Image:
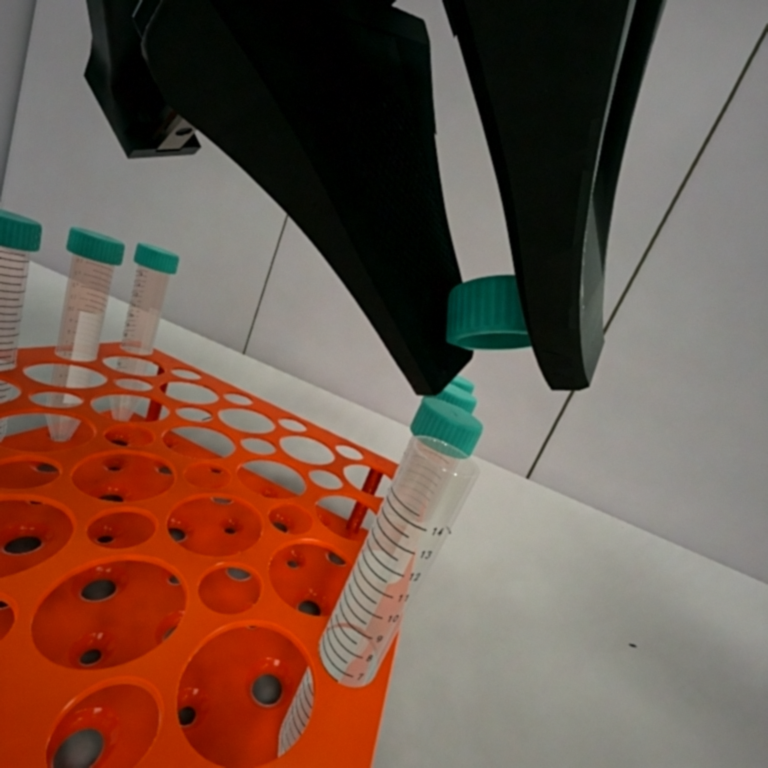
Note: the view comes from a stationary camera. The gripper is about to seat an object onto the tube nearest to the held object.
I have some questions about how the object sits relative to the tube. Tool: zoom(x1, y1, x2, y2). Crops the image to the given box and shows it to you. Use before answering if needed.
zoom(330, 260, 590, 520)
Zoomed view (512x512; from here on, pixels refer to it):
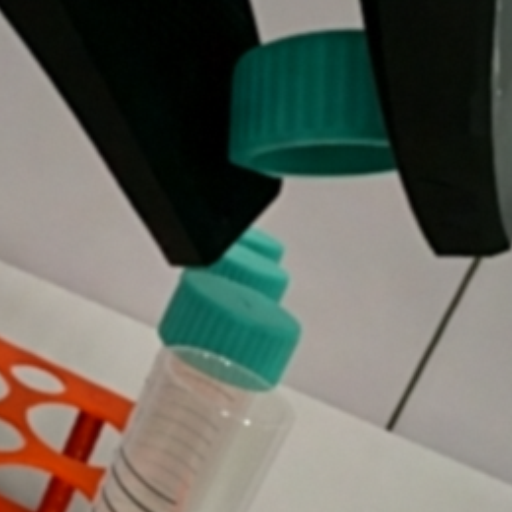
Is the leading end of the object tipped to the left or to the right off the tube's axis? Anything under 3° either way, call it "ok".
right
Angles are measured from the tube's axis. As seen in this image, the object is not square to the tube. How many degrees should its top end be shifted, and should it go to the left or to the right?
23 degrees, to the right
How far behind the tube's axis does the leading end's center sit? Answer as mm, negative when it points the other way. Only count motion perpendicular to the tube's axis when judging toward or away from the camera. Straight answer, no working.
+0.1
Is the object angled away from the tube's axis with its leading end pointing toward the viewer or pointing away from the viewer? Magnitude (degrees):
toward, 14°
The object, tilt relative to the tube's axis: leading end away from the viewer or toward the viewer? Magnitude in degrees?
toward, 14°
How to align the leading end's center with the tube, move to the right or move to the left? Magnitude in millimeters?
right, 0.1 mm
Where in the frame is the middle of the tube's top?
[227, 383]
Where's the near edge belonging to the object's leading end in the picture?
[331, 137]
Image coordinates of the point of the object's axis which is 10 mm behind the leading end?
[333, 69]
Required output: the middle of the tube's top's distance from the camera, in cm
8.5 cm
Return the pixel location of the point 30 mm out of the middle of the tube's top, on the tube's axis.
[344, 138]
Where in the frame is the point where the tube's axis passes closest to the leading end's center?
[332, 162]
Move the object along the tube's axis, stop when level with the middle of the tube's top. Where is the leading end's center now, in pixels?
[226, 383]
